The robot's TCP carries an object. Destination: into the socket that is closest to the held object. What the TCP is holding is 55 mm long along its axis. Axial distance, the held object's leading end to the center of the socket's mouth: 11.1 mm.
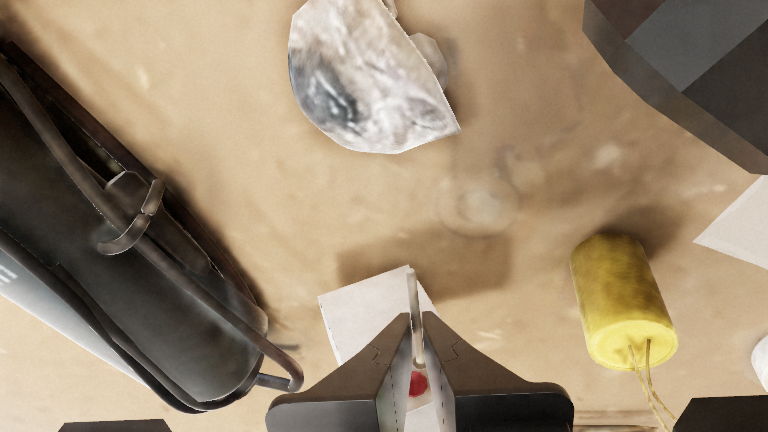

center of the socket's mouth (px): (412, 383)
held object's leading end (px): (420, 364)
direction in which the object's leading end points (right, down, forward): [0.11, 0.79, 0.60]
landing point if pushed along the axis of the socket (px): (422, 379)
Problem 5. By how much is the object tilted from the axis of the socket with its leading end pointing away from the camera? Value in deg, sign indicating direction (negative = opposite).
-1
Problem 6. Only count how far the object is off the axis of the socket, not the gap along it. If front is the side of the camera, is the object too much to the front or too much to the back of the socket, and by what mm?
Too much to the back, 1 mm.
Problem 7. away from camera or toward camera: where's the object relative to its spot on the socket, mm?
away from camera, 1 mm
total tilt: 1°
